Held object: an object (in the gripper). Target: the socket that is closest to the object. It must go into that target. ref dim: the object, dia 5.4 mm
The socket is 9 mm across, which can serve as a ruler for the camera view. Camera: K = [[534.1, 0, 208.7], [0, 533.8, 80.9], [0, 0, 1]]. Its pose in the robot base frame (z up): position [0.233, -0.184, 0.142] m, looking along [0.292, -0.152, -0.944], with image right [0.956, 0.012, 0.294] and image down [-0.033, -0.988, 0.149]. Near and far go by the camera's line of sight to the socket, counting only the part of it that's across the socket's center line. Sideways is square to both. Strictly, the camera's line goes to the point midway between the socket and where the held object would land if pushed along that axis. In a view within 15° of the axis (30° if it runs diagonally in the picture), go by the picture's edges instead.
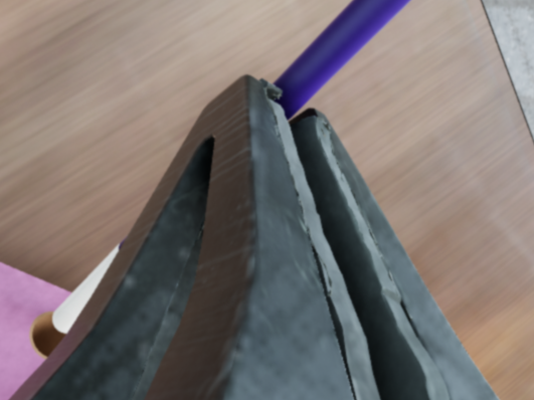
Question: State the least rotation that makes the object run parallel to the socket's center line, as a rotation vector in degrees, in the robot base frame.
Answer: [-3, -1, 4]

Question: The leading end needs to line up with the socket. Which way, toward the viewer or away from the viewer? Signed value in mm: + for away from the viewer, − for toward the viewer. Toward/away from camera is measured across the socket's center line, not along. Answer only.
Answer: -3.3

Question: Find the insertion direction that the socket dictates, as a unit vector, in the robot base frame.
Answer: [-0.39, -0.80, -0.46]

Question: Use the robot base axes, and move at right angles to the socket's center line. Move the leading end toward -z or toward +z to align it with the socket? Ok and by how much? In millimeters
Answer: +z, 2.8 mm

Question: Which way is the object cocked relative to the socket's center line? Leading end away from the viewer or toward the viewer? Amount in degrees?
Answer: 0°

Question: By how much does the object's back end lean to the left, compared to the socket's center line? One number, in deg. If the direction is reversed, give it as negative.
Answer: -5

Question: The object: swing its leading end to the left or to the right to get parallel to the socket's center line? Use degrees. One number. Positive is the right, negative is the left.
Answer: 5

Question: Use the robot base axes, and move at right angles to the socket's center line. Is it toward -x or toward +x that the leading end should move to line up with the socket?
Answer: -x

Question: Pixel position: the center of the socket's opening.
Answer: (54, 335)

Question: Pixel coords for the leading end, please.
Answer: (64, 319)

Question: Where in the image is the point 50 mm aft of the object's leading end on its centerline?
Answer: (209, 173)

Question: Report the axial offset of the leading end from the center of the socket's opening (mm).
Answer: 1.0 mm

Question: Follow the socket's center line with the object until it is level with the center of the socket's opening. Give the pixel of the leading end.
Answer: (62, 322)

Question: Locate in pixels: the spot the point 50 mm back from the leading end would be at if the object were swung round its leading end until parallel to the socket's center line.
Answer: (188, 155)
